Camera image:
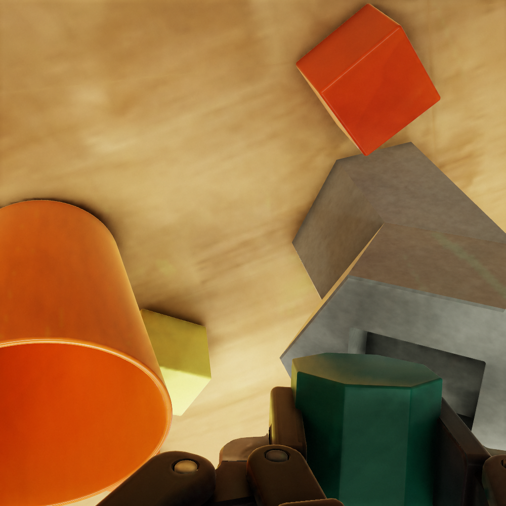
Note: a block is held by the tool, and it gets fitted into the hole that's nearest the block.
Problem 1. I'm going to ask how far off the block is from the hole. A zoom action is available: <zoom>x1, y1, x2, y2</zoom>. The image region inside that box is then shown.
<zoom>246, 246, 506, 506</zoom>
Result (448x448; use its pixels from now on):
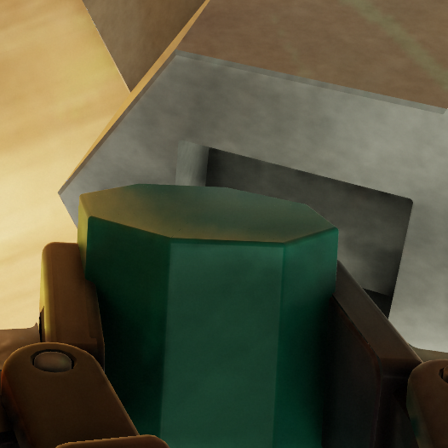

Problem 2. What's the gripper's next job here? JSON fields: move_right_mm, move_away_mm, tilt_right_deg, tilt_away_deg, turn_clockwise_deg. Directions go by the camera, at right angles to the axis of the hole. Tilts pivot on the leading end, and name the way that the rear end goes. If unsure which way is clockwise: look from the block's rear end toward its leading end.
{"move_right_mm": -0.1, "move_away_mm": -0.2, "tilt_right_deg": 24, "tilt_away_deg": 18, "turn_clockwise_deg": 13}

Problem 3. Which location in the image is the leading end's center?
(260, 306)

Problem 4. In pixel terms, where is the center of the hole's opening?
(277, 259)

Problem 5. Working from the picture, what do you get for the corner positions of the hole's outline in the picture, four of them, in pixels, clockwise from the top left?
(178, 139), (413, 199), (375, 378), (165, 309)

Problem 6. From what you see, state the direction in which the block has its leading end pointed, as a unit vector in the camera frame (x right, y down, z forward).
[0.71, 0.01, 0.70]

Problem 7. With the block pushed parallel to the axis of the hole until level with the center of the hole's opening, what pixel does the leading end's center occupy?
(278, 260)

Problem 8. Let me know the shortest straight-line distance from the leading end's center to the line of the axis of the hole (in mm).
0 mm
